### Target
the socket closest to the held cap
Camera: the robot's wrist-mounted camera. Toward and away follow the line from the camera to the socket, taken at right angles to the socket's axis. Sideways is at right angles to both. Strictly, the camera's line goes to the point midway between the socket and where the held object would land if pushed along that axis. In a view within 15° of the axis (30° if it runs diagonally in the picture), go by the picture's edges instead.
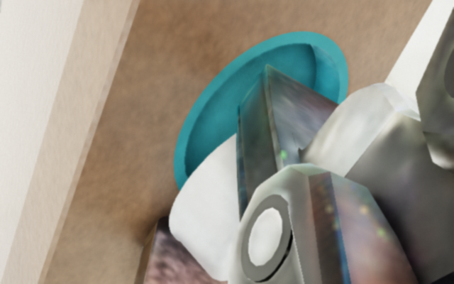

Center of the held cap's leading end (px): (237, 179)
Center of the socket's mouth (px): (266, 129)
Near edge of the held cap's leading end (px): (207, 154)
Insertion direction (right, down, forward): [-0.54, -0.58, 0.61]
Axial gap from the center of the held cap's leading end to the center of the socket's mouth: 4 mm
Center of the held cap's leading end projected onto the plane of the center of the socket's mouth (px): (223, 163)
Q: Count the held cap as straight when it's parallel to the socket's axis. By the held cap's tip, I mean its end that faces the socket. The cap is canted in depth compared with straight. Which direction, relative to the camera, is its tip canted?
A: Toward the camera
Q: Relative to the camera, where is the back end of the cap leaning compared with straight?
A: Away from the camera
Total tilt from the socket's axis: 12°
